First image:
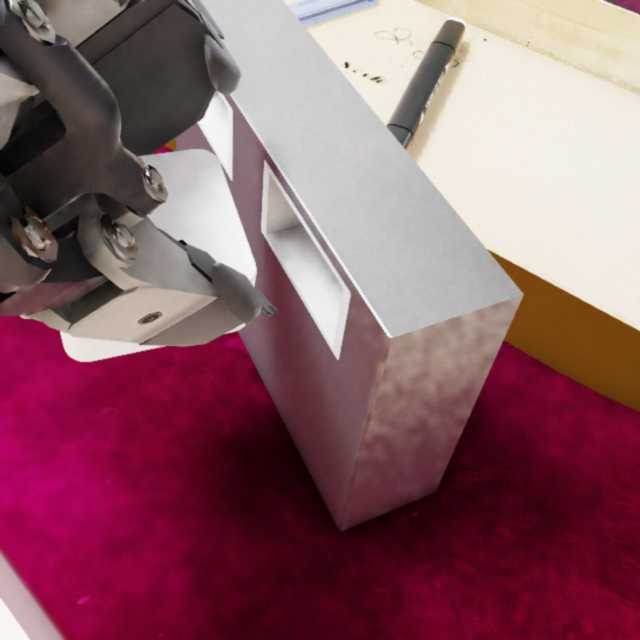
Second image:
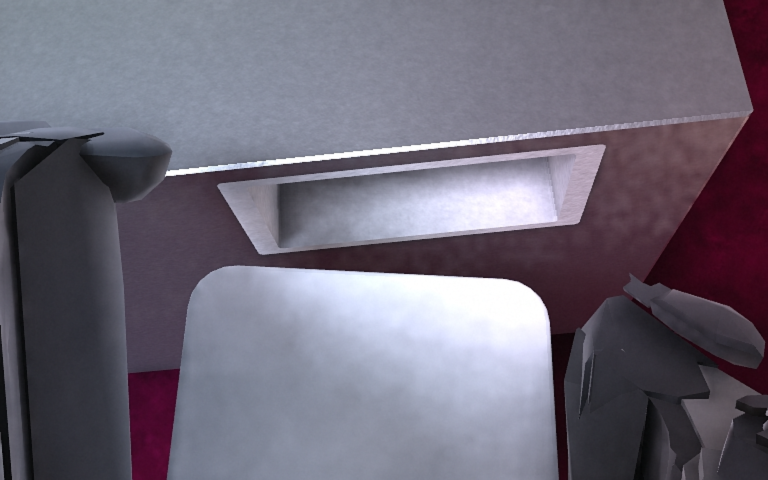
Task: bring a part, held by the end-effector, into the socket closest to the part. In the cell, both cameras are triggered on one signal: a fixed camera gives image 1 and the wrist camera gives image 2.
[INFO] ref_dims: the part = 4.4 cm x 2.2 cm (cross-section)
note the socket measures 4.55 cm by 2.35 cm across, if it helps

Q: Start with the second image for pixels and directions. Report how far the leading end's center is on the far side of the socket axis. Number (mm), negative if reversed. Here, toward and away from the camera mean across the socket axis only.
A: -6.5
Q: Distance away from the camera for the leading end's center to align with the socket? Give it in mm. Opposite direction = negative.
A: 6.5
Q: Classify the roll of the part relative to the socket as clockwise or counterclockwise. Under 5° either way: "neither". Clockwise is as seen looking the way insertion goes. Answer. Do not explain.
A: clockwise
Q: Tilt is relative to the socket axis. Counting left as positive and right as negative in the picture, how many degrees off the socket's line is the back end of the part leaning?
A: 5°
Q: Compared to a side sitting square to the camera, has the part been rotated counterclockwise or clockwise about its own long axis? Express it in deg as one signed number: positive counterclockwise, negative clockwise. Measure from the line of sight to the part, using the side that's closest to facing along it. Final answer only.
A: -3
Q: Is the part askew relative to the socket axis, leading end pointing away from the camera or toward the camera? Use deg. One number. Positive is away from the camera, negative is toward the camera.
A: 1
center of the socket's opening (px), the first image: (300, 258)
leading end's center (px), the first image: (234, 236)
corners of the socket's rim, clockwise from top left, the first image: (269, 172), (343, 287), (333, 347), (266, 234)
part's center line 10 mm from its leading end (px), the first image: (196, 242)
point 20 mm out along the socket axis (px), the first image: (231, 277)
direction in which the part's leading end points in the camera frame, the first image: [0.93, -0.20, 0.30]
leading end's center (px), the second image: (367, 299)
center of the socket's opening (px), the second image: (413, 205)
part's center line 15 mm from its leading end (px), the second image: (363, 410)
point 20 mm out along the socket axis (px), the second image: (426, 334)
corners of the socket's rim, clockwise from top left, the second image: (245, 187), (577, 153), (557, 221), (279, 248)
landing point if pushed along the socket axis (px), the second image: (360, 191)
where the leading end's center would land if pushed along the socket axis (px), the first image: (291, 221)
